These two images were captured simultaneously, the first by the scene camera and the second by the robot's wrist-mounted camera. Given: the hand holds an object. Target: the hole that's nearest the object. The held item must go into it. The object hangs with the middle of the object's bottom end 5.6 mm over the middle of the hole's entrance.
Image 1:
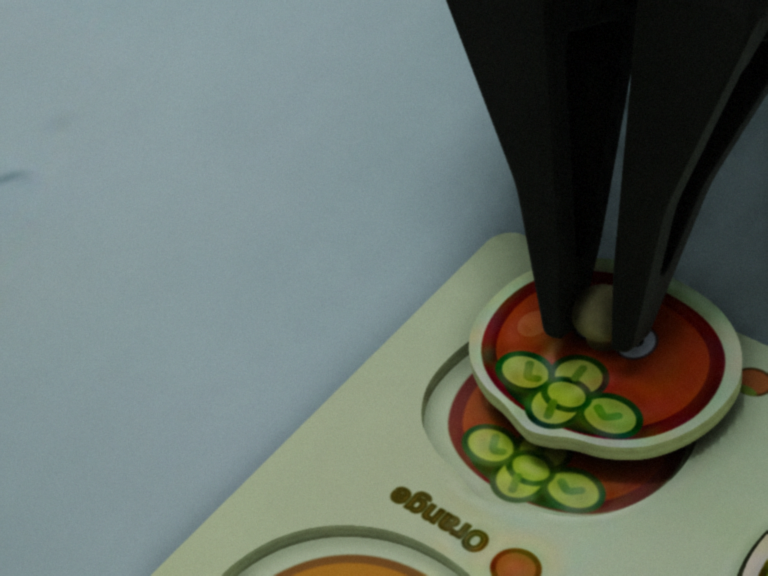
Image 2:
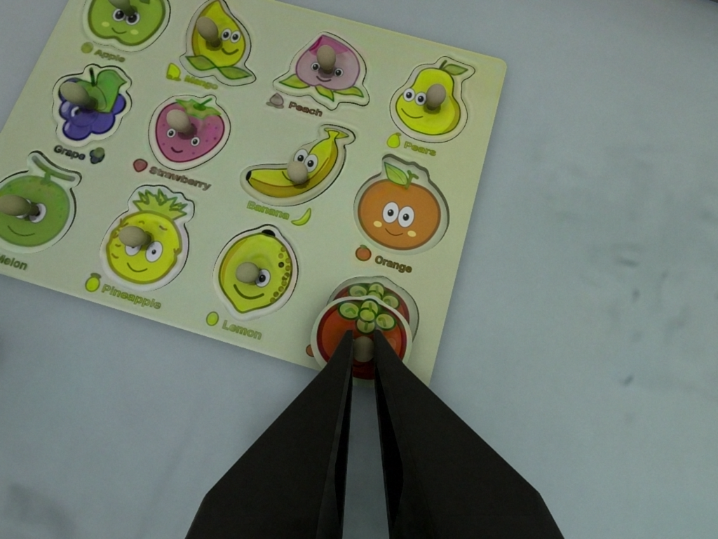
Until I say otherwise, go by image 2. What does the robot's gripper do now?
Shift the object 6.2 mm right and 10.2 mm toward the top of the picture. Then guide it straight in.
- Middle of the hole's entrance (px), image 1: [559, 412]
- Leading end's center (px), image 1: [604, 362]
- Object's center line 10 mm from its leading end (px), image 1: [601, 328]
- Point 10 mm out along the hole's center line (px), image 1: [555, 379]
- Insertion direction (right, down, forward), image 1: [0.14, 0.69, 0.71]
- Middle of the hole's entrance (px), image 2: [371, 317]
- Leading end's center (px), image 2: [361, 338]
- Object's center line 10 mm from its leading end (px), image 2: [361, 342]
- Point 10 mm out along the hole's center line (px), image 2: [373, 320]
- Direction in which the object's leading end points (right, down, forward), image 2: [0.00, 0.11, 0.99]
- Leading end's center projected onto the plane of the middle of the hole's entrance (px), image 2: [361, 336]
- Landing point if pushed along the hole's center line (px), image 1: [605, 381]
